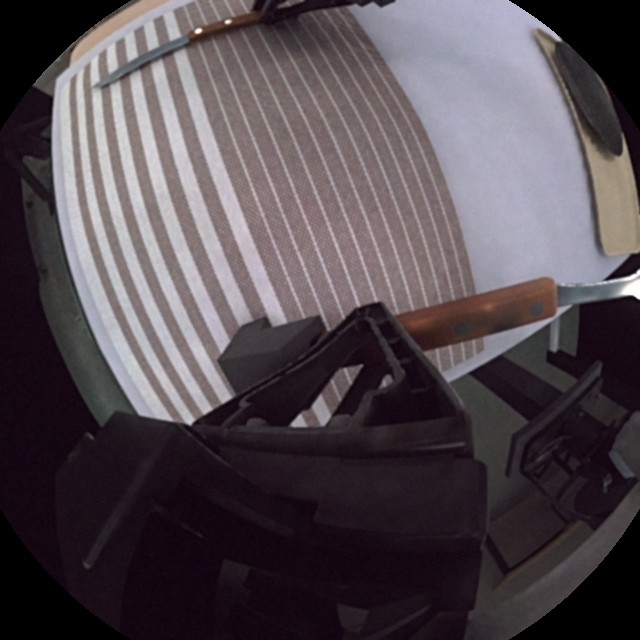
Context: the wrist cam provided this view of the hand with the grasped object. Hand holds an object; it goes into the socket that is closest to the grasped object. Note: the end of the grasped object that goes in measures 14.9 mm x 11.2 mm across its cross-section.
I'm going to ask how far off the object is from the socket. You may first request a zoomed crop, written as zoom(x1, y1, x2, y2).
zoom(220, 240, 420, 440)
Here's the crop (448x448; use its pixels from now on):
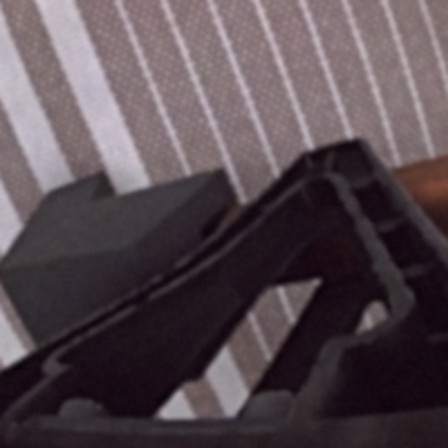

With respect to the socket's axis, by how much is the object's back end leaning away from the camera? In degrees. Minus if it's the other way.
0

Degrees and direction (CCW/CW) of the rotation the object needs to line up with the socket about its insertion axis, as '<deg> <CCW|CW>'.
12 CW

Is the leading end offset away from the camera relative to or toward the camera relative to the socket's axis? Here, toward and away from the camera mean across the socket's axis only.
toward

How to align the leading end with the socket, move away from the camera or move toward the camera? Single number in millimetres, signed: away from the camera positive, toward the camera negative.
2

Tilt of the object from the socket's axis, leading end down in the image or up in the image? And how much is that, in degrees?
down, 1°
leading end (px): (234, 249)
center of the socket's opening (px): (229, 251)
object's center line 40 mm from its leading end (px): (432, 209)
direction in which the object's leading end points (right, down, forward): [-0.81, 0.22, 0.54]
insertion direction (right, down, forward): [-0.81, 0.20, 0.54]
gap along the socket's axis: 3 mm
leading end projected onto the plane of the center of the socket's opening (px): (224, 251)
